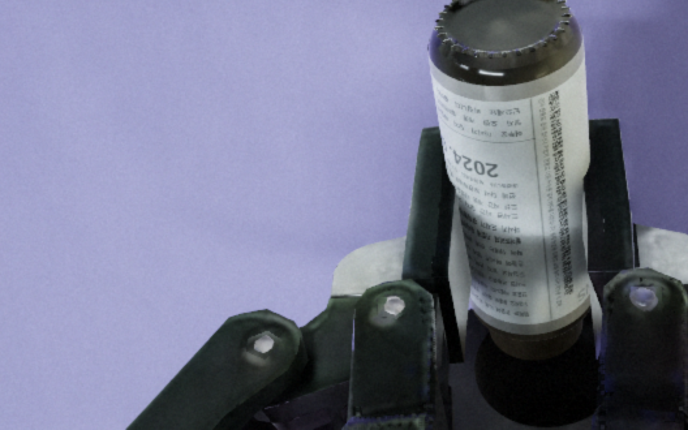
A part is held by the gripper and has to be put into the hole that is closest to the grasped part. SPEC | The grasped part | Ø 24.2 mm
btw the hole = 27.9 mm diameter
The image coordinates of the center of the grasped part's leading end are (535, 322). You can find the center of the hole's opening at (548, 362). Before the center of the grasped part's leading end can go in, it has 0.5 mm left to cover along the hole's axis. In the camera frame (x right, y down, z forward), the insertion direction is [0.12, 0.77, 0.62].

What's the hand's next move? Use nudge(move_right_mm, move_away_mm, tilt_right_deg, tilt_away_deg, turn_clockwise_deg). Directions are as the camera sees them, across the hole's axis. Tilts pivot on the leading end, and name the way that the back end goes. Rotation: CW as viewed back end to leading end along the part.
nudge(1.4, -9.5, -1, -1, 0)
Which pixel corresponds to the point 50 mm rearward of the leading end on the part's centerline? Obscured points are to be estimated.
(513, 120)
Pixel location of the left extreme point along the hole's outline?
(474, 372)
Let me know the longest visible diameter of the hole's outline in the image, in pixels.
150 px
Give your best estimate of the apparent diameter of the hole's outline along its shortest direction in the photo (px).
121 px
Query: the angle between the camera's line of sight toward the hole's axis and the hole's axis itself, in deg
38 degrees
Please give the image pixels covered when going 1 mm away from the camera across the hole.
4.4
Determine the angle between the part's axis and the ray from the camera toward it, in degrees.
41 degrees
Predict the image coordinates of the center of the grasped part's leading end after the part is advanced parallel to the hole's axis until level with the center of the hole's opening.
(535, 324)
